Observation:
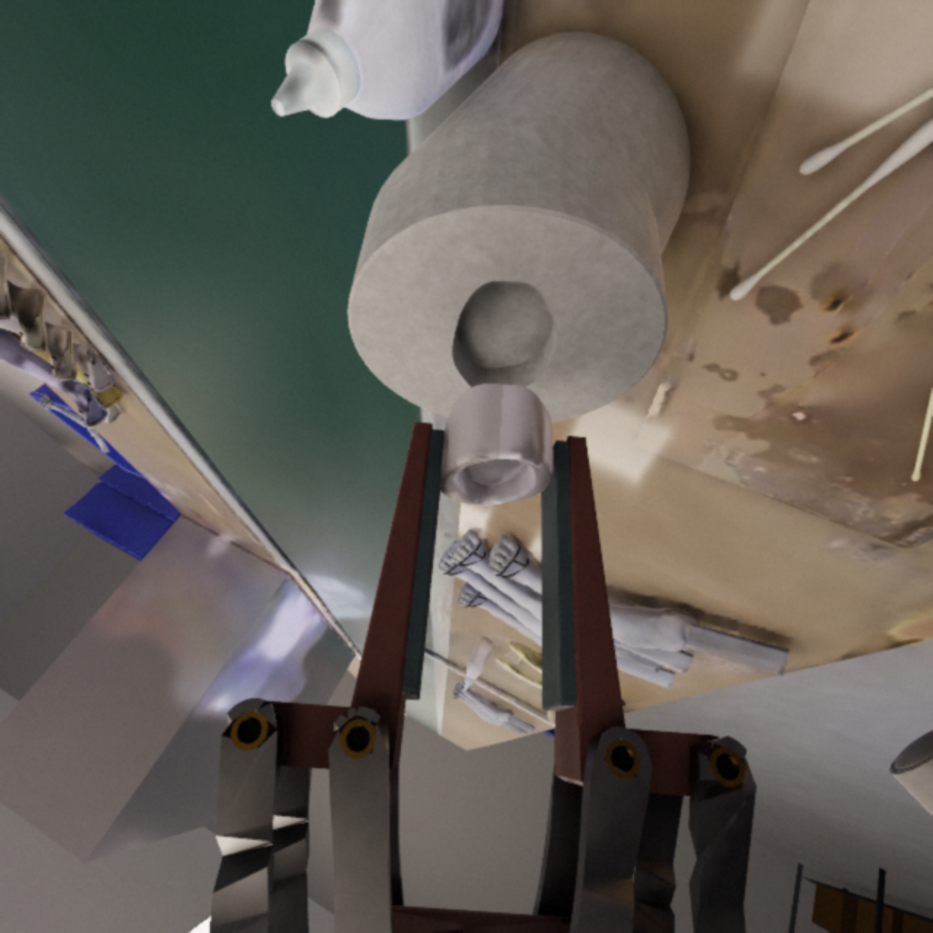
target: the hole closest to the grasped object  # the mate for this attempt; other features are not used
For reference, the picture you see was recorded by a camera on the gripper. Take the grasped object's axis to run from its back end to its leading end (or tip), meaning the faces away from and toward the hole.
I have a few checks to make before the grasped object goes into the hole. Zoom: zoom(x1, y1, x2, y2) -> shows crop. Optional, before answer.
zoom(320, 220, 660, 560)
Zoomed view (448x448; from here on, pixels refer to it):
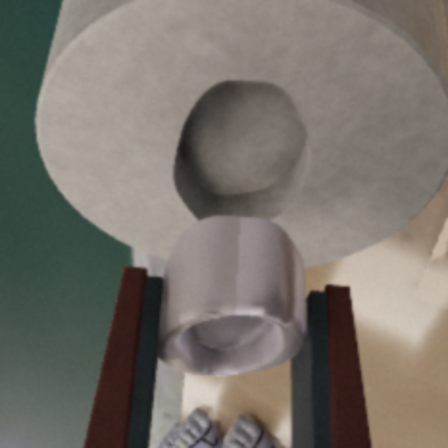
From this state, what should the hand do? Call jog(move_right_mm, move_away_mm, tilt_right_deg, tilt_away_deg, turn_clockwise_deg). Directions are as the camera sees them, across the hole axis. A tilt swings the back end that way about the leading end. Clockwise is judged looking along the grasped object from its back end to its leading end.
jog(0.1, 0.1, -1, -6, 0)
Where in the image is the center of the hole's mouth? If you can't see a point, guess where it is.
(240, 166)
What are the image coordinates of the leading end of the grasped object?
(232, 276)
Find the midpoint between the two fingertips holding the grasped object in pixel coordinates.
(230, 313)
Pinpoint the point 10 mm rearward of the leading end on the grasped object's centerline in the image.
(230, 322)
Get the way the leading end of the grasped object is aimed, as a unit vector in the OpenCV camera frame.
[0.07, -0.93, 0.36]
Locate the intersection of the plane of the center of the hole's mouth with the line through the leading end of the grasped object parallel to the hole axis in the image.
(240, 166)
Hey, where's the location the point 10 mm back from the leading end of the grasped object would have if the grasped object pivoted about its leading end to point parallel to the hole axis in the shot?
(229, 320)
